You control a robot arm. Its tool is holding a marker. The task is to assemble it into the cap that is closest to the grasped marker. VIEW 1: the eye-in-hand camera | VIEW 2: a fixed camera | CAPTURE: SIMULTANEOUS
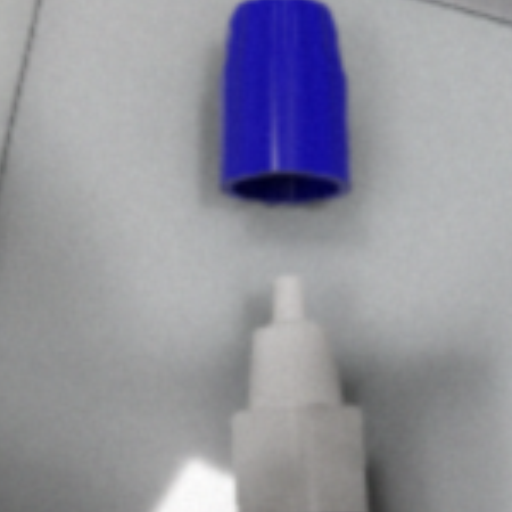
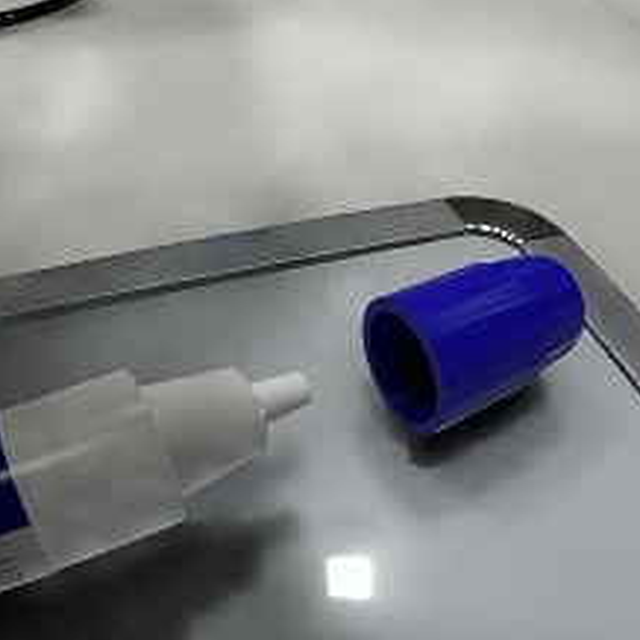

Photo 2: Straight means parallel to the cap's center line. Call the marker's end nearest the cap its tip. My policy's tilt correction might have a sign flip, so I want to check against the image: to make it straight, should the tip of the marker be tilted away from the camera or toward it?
The tip should be tilted toward the camera.
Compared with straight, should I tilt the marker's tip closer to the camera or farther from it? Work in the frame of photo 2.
Closer to the camera.
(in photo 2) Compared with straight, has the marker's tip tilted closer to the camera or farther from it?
Farther from the camera.
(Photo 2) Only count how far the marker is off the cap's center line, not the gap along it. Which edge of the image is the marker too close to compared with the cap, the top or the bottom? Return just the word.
top
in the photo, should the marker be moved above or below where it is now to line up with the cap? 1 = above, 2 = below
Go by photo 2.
2
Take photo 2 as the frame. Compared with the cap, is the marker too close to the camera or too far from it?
Too close
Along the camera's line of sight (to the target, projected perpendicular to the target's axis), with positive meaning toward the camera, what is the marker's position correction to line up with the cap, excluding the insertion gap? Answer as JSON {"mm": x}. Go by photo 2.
{"mm": -2.2}
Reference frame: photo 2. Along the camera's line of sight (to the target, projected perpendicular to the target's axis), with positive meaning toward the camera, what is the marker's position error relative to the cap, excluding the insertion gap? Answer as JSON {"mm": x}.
{"mm": 2.2}
